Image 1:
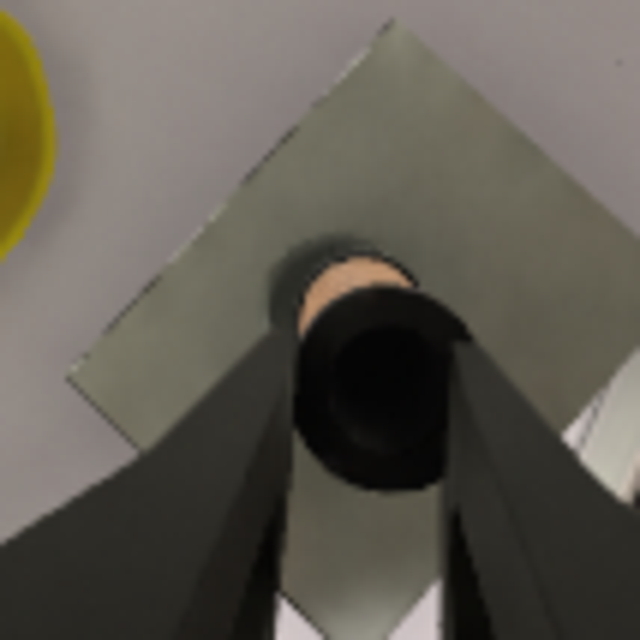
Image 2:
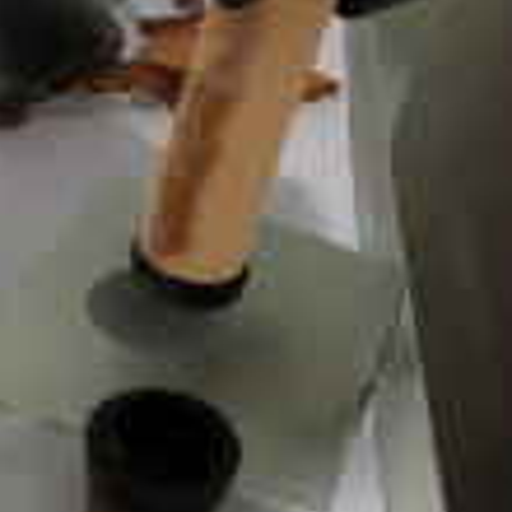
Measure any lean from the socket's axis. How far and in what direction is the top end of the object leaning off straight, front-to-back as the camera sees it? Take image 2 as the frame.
2° away from the camera
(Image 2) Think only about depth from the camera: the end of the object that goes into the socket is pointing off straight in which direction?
Toward the camera
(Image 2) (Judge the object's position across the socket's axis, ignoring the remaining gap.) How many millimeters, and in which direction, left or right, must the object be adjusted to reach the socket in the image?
2.9 mm, left
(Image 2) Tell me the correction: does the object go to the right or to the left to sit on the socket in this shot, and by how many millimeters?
To the left, 2.9 millimeters
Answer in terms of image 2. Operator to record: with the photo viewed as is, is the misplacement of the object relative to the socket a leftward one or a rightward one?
Rightward
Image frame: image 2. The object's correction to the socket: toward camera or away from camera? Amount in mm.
Toward camera, 2.1 mm.
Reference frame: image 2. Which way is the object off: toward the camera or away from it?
Away from the camera, 2.1 mm.
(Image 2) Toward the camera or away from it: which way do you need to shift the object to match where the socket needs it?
Toward
